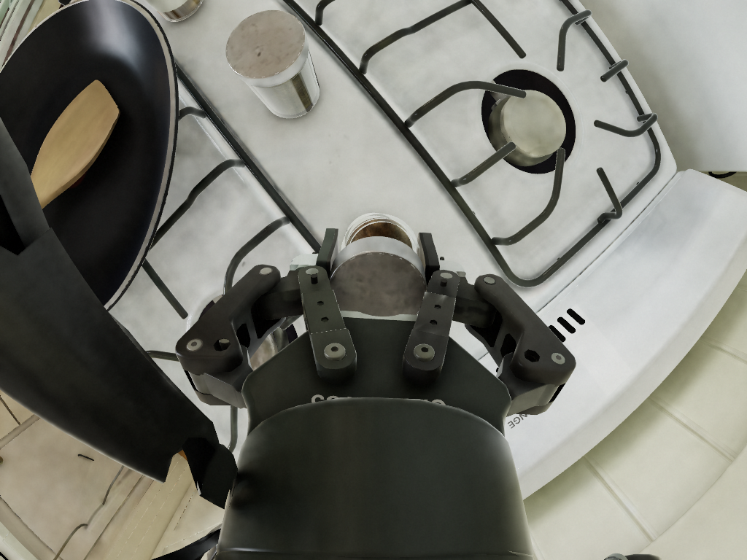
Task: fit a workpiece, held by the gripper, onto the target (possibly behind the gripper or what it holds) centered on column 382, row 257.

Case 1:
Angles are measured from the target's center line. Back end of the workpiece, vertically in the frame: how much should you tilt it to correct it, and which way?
23°, up

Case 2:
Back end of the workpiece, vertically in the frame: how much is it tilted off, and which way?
23°, down

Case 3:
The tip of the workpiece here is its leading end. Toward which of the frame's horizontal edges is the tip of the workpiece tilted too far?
Toward the top edge

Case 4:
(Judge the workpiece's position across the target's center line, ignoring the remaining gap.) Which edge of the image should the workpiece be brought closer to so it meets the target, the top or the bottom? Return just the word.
top

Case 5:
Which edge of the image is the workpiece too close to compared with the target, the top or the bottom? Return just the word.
bottom

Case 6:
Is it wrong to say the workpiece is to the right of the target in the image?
Yes

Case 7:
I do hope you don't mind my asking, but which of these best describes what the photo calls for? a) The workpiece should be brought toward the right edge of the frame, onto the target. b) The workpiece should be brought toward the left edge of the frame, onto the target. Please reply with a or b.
a

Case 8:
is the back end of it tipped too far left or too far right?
left

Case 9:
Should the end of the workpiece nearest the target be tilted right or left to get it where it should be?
left

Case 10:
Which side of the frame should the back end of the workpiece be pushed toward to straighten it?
Right
